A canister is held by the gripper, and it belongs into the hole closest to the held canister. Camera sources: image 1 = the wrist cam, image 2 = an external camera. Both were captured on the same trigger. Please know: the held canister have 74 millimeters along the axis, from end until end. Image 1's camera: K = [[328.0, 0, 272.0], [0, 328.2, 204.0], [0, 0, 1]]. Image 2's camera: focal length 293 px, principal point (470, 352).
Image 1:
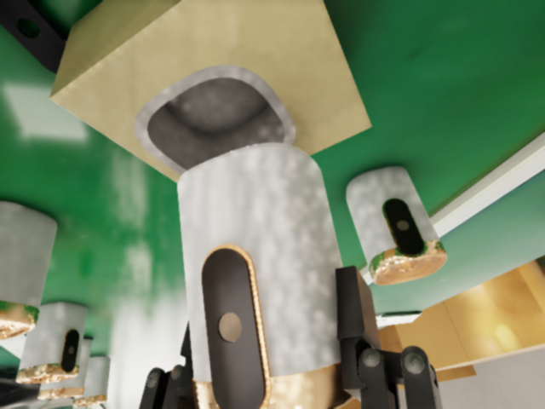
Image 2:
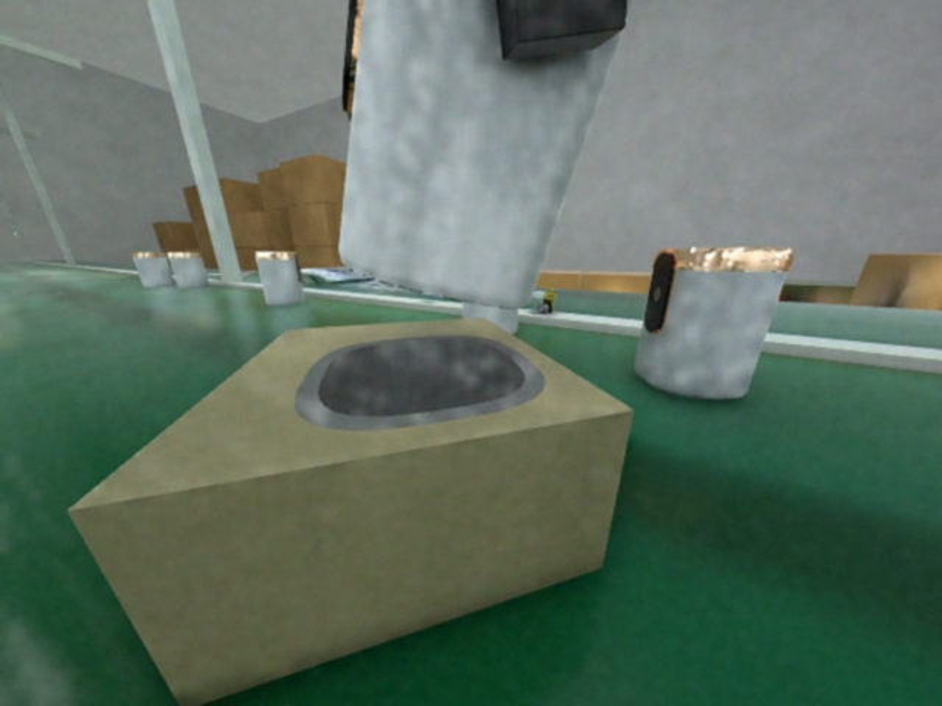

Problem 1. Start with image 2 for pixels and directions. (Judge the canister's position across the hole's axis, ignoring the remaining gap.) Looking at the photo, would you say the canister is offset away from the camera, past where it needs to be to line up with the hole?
Yes
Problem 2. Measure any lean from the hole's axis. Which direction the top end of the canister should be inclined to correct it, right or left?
It should be inclined to the left.
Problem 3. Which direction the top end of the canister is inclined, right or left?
It is inclined to the right.
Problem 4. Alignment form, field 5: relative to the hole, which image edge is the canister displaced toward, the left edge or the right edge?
Right edge
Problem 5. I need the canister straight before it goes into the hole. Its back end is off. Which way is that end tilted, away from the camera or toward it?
Toward the camera.
